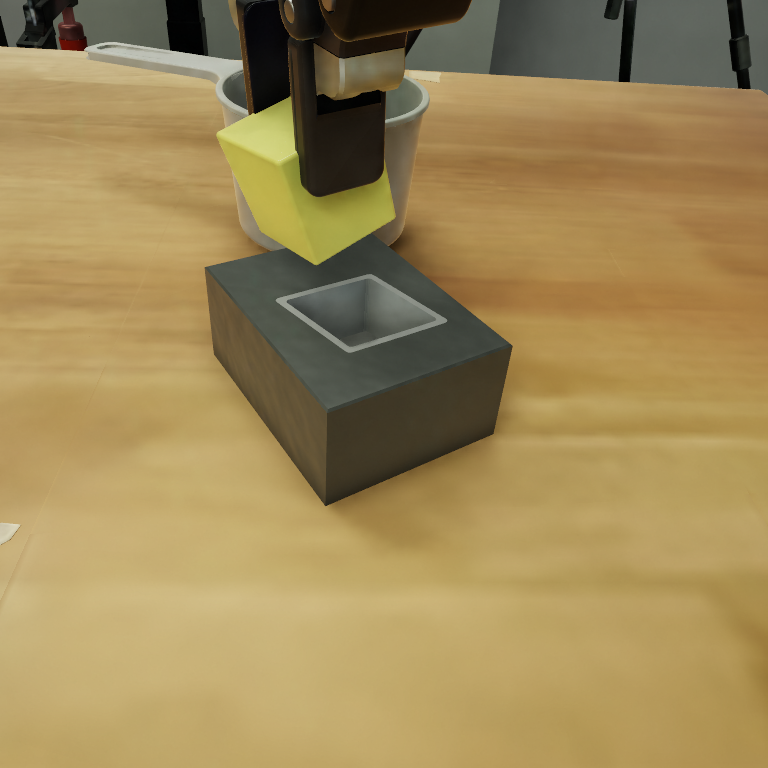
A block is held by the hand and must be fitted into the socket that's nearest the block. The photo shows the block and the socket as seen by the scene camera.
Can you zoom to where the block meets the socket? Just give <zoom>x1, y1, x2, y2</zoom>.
<zoom>180, 50, 530, 400</zoom>
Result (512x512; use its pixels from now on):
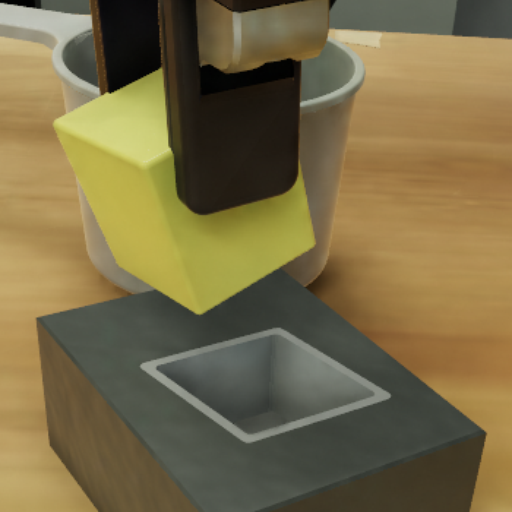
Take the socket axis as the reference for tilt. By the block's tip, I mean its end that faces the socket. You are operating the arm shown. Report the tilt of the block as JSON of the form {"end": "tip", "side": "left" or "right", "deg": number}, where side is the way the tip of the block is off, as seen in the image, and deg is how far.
{"end": "tip", "side": "right", "deg": 16}
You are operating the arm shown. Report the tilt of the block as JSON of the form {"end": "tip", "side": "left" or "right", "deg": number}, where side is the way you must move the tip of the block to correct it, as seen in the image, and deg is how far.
{"end": "tip", "side": "left", "deg": 16}
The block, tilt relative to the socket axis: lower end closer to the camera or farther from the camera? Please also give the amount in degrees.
Farther, 11 deg
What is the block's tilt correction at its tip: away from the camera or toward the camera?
The tip needs 11° toward the camera.
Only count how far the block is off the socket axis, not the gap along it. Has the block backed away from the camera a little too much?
Yes
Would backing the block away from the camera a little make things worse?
Yes
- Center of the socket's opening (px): (264, 380)
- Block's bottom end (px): (215, 256)
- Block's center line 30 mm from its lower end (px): (169, 124)
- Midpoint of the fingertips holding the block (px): (200, 162)
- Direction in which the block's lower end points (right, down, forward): [0.21, 0.62, 0.76]
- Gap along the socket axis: 20.0 mm
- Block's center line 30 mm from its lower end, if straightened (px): (217, 105)
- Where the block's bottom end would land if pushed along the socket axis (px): (214, 343)
